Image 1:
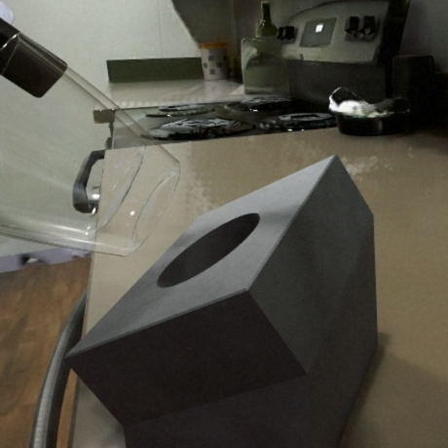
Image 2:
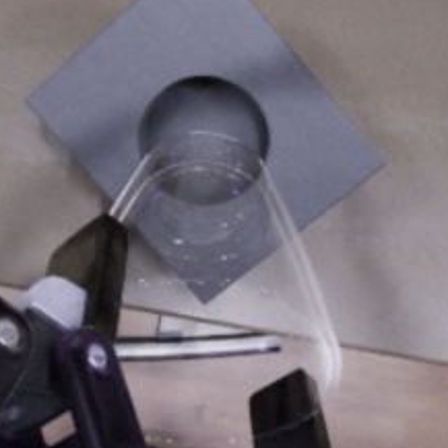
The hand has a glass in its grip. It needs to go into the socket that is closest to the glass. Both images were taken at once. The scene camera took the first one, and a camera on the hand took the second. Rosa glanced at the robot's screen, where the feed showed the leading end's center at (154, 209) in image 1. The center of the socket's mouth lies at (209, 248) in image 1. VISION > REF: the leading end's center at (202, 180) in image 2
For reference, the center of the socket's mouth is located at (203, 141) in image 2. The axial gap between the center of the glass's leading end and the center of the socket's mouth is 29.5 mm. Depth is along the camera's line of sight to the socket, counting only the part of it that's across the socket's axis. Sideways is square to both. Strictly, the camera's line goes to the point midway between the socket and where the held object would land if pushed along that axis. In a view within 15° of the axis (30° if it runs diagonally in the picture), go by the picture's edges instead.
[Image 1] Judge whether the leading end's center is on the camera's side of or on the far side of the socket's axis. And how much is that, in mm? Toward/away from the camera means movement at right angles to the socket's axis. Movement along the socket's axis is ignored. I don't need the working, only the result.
camera's side, 3.1 mm
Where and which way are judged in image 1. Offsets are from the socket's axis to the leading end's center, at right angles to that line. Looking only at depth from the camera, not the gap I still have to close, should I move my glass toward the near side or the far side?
Toward the far side.
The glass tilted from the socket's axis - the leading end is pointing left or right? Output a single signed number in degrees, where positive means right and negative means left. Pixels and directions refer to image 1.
27
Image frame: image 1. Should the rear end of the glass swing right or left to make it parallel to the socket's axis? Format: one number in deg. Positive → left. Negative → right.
-27
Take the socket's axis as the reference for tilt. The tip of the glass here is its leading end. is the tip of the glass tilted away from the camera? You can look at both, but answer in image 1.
yes
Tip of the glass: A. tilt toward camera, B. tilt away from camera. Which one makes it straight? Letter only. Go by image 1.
A
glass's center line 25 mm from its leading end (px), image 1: (98, 182)
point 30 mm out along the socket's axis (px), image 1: (171, 195)
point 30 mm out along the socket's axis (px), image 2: (196, 155)
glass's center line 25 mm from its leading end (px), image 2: (200, 230)
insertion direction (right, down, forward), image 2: [0.07, -0.15, 0.99]
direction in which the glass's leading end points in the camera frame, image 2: [0.01, -0.59, 0.81]
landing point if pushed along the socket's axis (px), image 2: (208, 164)
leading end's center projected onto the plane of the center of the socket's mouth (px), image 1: (192, 261)
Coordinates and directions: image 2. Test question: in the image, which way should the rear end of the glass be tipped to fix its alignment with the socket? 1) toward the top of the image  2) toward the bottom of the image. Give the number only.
1
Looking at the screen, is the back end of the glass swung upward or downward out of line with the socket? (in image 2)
downward
